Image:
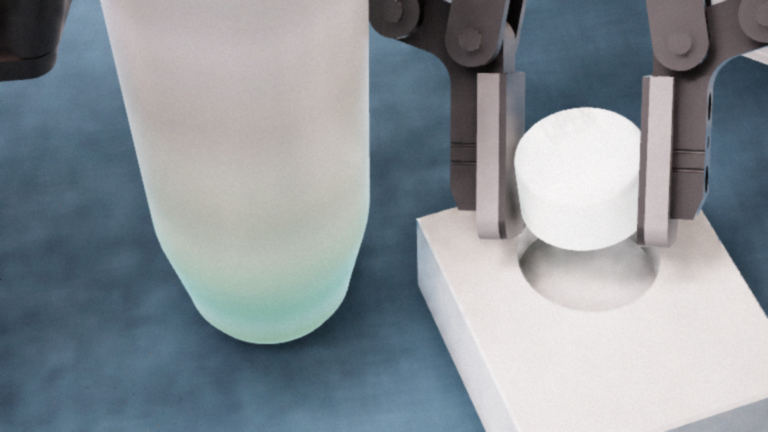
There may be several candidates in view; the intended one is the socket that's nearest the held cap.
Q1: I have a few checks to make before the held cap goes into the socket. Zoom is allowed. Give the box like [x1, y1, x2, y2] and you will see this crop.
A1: [450, 120, 720, 390]
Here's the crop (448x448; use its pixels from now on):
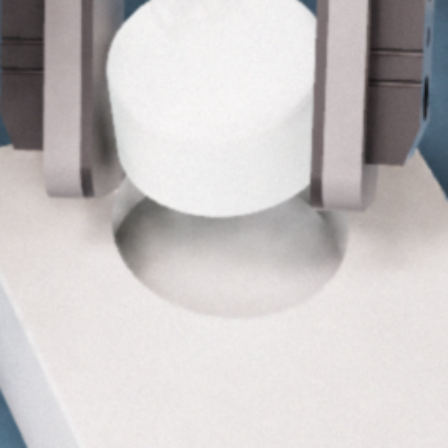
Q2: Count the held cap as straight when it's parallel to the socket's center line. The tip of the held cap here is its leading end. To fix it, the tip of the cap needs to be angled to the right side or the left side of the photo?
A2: It needs to be angled to the left side.
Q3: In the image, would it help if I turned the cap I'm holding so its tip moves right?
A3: No
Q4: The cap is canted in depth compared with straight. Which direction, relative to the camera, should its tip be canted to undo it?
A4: Away from the camera
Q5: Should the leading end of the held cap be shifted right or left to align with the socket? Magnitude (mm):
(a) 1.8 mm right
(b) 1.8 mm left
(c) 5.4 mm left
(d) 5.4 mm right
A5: a
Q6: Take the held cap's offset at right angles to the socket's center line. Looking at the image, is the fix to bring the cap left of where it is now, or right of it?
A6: The fix is to bring it right.
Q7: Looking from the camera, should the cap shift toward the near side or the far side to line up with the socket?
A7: Near side
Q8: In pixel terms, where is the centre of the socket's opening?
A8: [230, 222]
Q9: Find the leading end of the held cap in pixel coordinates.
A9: [226, 134]
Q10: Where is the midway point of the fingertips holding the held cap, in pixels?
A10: [214, 147]
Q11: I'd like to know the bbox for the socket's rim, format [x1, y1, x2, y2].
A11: [112, 132, 349, 317]
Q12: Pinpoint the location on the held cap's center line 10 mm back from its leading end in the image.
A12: [220, 85]
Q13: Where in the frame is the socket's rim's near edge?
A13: [221, 317]
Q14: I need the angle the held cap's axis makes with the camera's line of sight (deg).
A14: 43
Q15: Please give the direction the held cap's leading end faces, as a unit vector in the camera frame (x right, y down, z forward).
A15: [0.17, 0.67, 0.73]
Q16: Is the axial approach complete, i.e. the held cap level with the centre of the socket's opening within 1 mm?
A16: no
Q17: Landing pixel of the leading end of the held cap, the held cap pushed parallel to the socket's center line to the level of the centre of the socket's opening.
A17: [221, 189]
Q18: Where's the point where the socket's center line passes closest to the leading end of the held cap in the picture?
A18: [235, 168]
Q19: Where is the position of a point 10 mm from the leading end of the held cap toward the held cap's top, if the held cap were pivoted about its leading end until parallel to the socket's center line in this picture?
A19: [230, 88]
